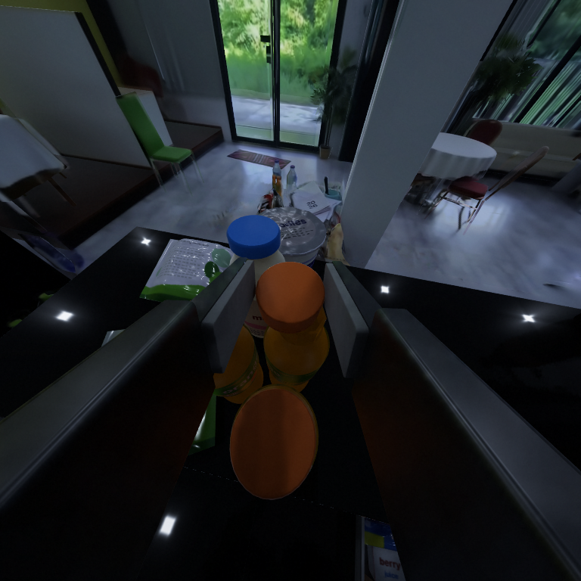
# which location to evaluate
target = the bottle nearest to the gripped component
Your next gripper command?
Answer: Swing the gripped component's top 10 degrees away from the viewer, pivoting on its bottom. Move the gripped component 0.0078 m to the right and 0.0014 m toward the viewer. Then guide it straight on.
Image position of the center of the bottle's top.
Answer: [302, 313]
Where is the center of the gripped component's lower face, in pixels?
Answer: [289, 304]
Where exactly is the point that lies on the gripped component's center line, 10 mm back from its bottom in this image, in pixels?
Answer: [290, 296]
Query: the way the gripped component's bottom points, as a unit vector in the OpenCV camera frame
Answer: [-0.03, 0.44, 0.90]
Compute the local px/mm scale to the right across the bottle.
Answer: 1.8
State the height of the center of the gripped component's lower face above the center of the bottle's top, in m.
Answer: 0.0051
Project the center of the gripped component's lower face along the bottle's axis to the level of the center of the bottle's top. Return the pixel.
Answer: [289, 308]
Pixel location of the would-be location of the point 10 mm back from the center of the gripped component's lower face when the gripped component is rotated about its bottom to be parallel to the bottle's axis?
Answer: [290, 293]
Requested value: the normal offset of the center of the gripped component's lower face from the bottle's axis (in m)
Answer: 0.0079
